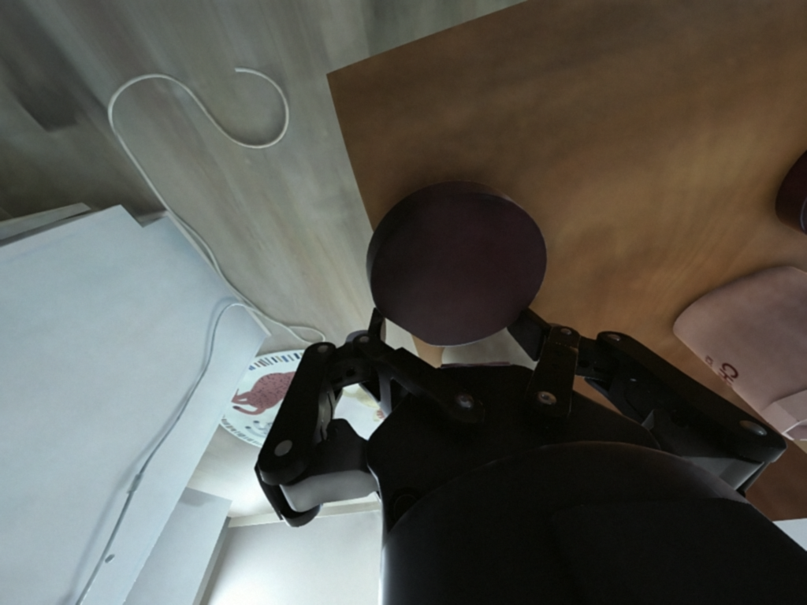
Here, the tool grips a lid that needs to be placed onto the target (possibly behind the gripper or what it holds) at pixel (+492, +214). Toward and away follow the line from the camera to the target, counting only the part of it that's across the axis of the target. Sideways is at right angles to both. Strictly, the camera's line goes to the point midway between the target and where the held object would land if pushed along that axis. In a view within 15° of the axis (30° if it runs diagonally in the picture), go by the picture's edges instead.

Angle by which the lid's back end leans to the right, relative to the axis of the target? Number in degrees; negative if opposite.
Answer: -1
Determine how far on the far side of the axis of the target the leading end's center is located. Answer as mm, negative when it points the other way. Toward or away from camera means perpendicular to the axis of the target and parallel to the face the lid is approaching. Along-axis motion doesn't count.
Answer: 5
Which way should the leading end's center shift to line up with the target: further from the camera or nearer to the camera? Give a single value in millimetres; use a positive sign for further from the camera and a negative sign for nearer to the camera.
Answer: -5
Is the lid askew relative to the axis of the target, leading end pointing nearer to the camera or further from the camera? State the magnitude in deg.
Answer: 2° nearer
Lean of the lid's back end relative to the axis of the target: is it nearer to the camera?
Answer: no
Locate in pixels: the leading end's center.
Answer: [446, 272]
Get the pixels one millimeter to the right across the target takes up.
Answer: 1.9
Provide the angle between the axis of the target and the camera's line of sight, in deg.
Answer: 29
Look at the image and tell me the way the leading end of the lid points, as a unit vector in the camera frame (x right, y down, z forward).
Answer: [-0.05, -0.67, 0.74]
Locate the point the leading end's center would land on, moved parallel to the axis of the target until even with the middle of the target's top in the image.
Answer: [441, 256]
